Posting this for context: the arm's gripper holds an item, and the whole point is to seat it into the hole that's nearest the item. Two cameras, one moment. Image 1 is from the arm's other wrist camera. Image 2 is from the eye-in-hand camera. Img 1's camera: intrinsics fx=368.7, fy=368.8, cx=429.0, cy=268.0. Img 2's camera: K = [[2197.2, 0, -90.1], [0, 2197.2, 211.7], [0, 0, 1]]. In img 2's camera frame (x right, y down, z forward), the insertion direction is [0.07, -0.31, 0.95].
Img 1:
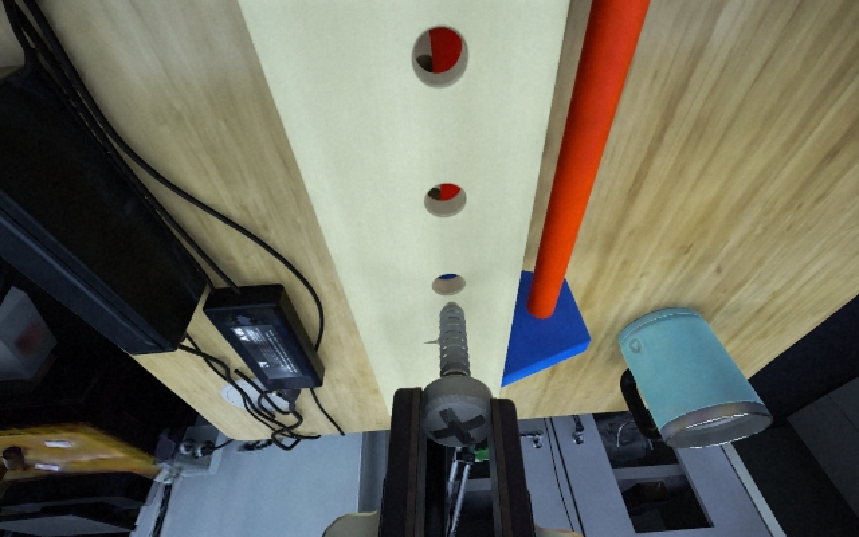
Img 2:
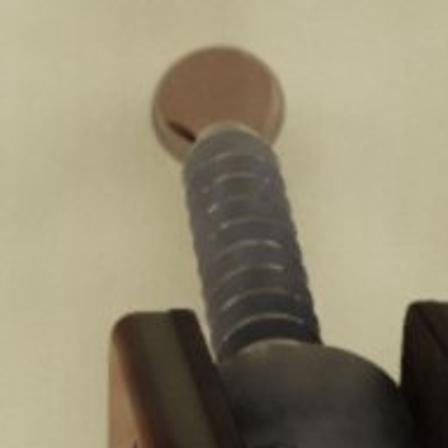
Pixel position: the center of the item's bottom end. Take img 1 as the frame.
(451, 307)
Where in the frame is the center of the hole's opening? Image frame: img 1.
(448, 285)
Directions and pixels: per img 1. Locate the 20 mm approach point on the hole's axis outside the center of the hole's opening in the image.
(454, 328)
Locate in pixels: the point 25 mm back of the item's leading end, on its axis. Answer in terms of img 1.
(454, 356)
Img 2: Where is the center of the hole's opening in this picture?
(218, 110)
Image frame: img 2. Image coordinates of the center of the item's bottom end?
(225, 145)
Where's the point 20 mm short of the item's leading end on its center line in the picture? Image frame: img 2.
(251, 272)
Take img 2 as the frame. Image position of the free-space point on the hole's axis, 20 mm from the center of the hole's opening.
(231, 170)
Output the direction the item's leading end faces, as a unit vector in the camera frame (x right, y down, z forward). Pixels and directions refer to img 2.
[0.00, -0.58, 0.82]
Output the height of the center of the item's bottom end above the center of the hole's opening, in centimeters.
1.1
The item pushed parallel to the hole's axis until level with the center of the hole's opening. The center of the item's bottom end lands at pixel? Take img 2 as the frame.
(217, 113)
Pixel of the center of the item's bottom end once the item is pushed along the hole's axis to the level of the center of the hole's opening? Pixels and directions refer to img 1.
(448, 284)
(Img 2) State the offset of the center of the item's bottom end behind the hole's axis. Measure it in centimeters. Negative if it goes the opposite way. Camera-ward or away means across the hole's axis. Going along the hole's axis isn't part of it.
0.0
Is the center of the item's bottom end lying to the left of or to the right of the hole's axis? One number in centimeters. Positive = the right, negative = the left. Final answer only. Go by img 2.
0.0
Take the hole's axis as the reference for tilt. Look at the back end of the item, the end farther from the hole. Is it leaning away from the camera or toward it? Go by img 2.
Away
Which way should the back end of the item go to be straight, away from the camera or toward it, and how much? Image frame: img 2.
Toward the camera, 17 degrees.
